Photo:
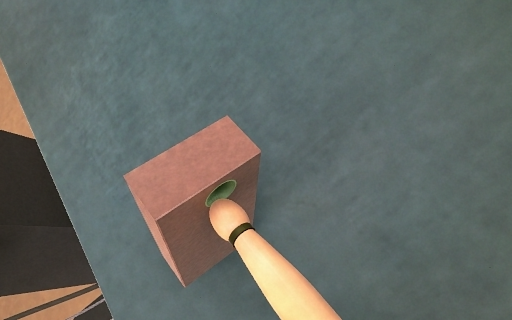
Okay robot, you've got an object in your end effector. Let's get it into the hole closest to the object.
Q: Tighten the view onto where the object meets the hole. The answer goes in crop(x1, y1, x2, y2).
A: crop(150, 140, 300, 290)
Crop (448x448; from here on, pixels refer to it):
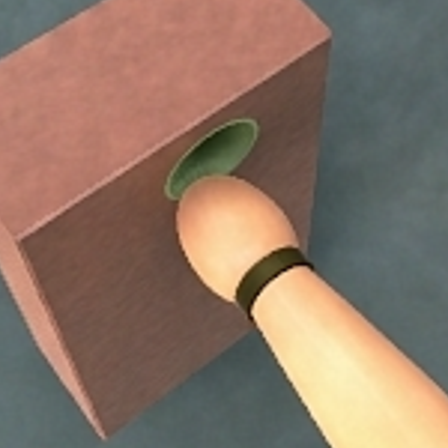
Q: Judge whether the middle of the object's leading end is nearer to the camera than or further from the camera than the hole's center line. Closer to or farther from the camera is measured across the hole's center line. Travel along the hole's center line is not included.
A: further
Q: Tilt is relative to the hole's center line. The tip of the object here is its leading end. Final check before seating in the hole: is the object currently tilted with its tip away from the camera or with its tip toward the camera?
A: It is tilted with its tip 10.1° away from the camera.
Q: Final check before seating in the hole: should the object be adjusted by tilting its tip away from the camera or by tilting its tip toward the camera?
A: It should be adjusted by tilting its tip 10.1° toward the camera.
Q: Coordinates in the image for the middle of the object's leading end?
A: (195, 188)
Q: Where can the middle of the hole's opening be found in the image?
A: (212, 159)
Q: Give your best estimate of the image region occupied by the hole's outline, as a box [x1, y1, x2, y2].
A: [169, 121, 254, 197]
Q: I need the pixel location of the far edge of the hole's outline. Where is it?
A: (224, 175)
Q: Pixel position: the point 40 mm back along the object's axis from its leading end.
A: (373, 405)
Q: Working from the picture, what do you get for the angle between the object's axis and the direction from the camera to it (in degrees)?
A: 57.9°
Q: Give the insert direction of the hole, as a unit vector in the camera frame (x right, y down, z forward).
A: [-0.63, -0.67, 0.39]
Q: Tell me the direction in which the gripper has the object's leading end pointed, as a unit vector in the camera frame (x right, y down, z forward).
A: [-0.60, -0.59, 0.54]
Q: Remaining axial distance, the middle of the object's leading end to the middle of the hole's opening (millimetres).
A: 0.7 mm
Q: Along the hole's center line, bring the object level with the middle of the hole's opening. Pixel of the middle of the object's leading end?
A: (192, 184)
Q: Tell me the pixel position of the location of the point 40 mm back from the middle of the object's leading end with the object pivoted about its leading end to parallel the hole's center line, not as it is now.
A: (382, 415)
